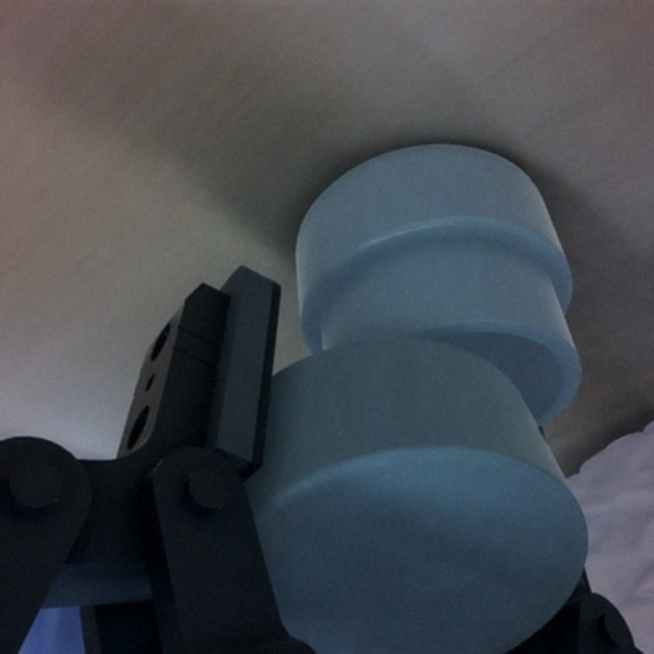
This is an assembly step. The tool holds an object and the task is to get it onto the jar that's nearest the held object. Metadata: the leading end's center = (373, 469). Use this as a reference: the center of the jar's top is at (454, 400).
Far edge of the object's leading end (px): (400, 565)
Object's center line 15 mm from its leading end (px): (391, 543)
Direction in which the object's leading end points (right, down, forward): [-0.12, -0.57, 0.81]
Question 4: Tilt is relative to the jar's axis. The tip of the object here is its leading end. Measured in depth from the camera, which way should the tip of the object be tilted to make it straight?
Toward the camera
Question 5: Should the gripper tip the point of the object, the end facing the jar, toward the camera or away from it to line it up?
Toward the camera
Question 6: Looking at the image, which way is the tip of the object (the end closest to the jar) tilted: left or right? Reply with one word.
left
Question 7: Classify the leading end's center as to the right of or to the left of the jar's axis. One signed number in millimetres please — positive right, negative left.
-15
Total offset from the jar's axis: 16 mm
